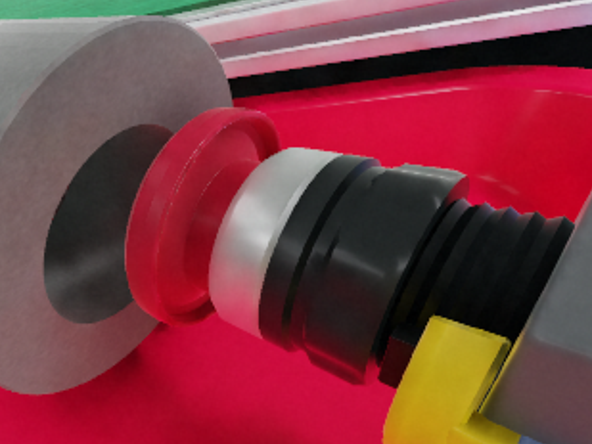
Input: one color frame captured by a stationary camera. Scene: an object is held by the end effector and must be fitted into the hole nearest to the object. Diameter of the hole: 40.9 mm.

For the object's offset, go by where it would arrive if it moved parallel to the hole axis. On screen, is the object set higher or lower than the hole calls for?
higher
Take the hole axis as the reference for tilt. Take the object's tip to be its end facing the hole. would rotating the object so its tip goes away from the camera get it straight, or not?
no
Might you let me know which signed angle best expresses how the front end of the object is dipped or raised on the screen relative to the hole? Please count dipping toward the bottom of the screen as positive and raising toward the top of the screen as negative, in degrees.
+3°
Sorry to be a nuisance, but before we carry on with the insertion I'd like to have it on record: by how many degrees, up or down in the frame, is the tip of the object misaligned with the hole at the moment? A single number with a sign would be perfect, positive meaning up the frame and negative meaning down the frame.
-3°
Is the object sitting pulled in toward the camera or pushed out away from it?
Pushed out away from the camera, 4.8 mm.
